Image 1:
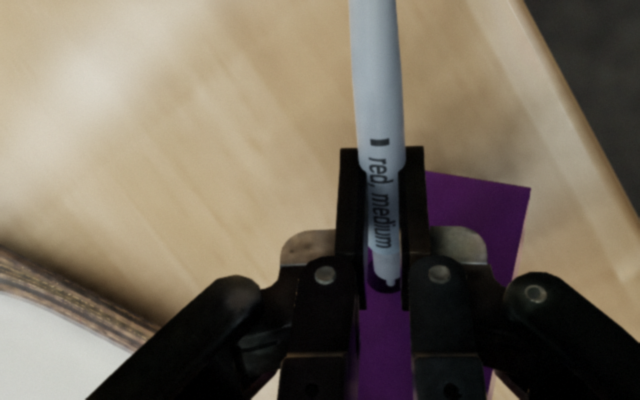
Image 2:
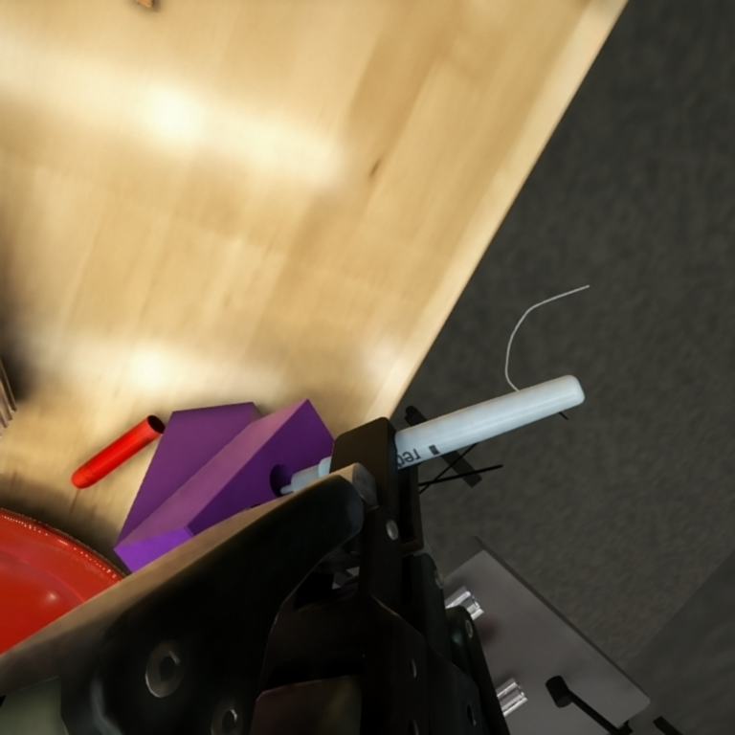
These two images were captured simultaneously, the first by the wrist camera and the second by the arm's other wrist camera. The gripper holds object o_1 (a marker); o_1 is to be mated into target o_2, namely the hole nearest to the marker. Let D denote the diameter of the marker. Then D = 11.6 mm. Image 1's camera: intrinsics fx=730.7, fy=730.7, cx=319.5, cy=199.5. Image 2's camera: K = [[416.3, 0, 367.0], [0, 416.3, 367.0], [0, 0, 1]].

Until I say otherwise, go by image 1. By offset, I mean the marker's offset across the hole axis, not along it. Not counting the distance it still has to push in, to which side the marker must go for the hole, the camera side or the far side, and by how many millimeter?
To the far side, 4 mm.
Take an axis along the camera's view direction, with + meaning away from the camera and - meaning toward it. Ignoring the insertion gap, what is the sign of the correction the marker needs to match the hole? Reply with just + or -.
+
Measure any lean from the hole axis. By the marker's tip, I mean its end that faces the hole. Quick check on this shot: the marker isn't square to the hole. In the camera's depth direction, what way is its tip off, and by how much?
Toward the camera, 3°
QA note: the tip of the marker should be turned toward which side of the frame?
Right
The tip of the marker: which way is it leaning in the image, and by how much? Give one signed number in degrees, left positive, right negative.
2°
